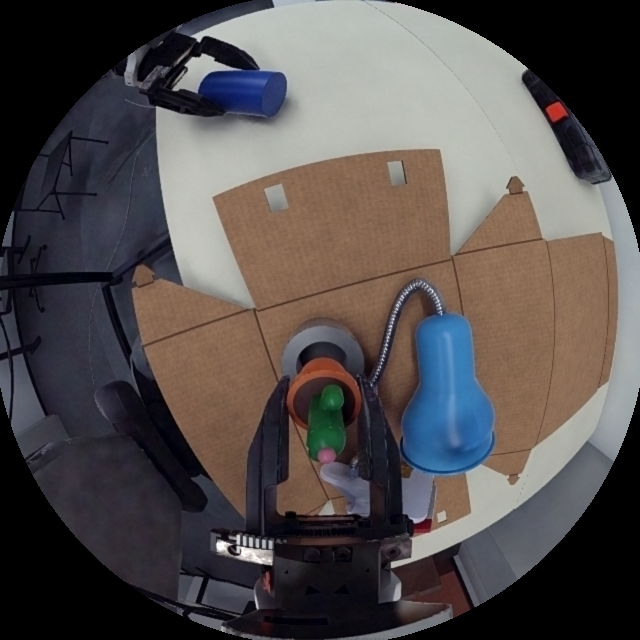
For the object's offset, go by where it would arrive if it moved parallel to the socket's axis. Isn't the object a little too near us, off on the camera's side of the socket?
Yes

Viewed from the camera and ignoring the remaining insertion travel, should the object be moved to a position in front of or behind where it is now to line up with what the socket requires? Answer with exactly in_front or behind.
behind

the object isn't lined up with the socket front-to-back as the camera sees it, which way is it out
forward, toward the camera
